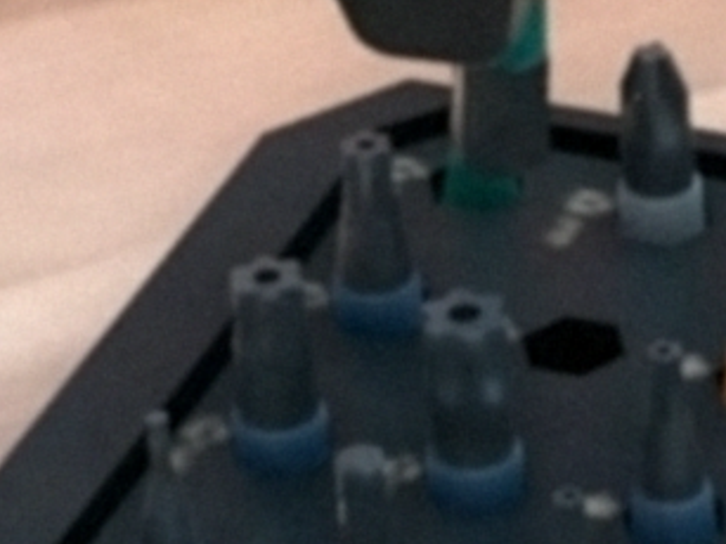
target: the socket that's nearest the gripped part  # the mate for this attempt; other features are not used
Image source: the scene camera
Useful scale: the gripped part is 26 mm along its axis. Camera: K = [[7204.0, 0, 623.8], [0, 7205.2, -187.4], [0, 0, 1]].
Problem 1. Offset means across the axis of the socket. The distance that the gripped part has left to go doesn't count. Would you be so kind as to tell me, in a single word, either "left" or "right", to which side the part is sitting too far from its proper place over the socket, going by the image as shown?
left

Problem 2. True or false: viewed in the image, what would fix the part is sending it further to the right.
True

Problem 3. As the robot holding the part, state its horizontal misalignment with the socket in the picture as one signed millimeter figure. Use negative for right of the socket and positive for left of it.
+4.3 mm

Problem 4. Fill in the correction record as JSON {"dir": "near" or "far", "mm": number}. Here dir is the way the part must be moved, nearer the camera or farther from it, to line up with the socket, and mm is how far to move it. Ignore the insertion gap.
{"dir": "near", "mm": 4.8}

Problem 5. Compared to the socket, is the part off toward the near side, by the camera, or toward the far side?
Toward the far side, 4.8 mm.

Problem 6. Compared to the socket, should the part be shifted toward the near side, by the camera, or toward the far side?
Toward the near side, 4.8 mm.

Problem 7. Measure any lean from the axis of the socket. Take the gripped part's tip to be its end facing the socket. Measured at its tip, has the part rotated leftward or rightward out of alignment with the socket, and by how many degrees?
Leftward, 4°

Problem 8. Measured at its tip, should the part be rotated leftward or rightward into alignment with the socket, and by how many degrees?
Rightward, 4°
